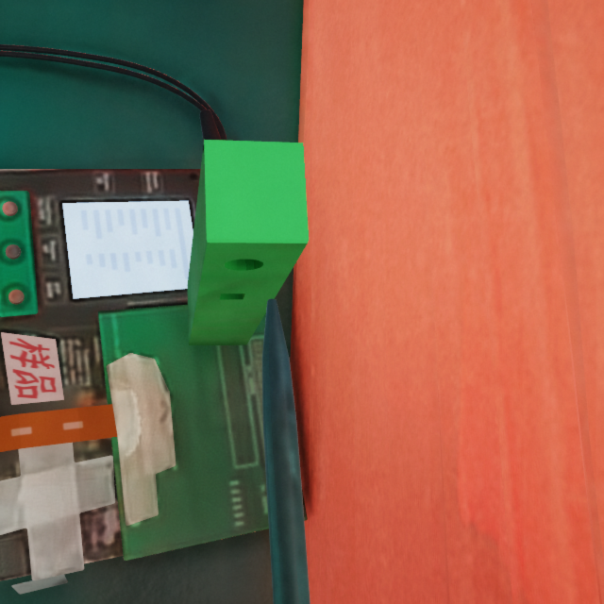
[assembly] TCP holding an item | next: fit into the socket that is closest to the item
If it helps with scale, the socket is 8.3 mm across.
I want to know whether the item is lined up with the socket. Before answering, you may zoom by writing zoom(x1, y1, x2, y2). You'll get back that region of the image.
zoom(180, 190, 440, 450)
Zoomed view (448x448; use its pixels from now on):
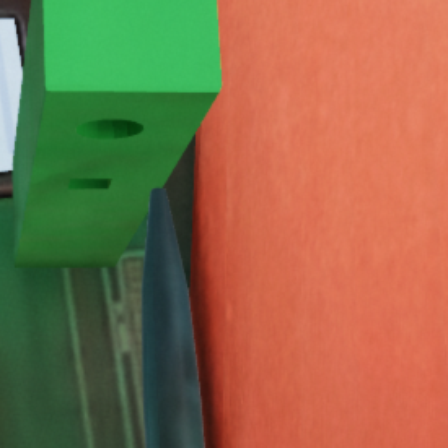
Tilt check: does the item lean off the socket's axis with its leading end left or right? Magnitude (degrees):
Left, 1°
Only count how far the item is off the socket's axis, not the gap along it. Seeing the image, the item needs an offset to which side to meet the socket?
The left
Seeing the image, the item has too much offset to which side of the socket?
The right
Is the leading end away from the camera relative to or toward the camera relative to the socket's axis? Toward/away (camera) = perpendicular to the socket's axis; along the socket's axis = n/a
Away
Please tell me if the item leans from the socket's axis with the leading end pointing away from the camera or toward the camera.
Away
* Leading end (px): [158, 188]
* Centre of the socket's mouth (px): [109, 129]
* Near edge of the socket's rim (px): [108, 119]
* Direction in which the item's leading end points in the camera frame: [-0.08, -0.94, 0.33]
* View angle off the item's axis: 70°
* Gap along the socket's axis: 6.9 mm
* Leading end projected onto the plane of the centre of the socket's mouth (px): [155, 134]
